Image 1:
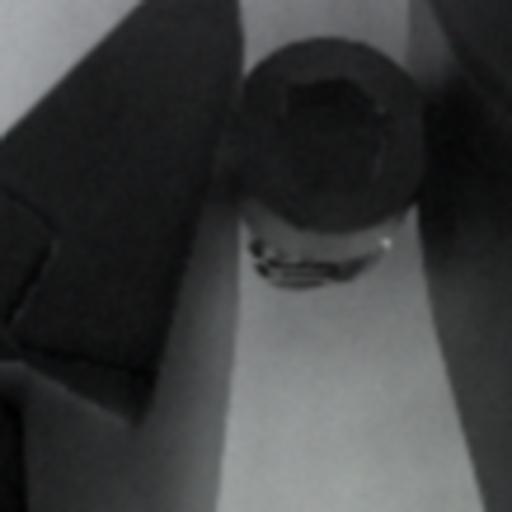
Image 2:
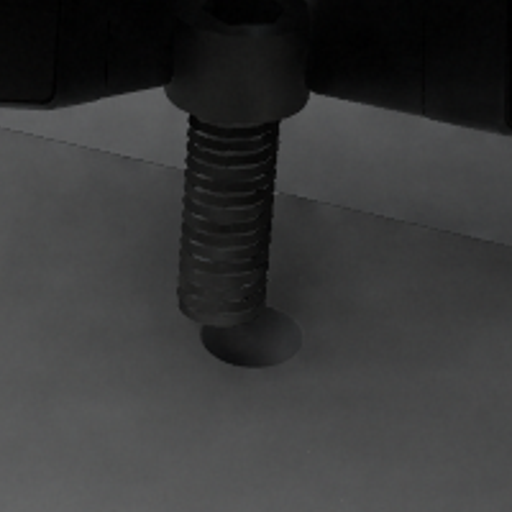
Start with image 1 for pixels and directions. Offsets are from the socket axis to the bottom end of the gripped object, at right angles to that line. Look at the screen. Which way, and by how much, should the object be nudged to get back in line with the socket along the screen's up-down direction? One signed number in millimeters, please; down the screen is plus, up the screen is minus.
-1.7 mm
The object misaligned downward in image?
Yes
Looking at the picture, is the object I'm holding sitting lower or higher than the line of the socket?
lower
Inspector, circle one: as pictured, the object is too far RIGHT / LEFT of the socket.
Left
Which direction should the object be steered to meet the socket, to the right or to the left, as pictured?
It should be steered to the right.
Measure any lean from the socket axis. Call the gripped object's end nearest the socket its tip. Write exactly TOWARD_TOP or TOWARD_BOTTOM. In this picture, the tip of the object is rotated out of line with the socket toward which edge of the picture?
TOWARD_BOTTOM
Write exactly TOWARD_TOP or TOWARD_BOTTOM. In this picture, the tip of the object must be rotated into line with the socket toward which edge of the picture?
TOWARD_TOP
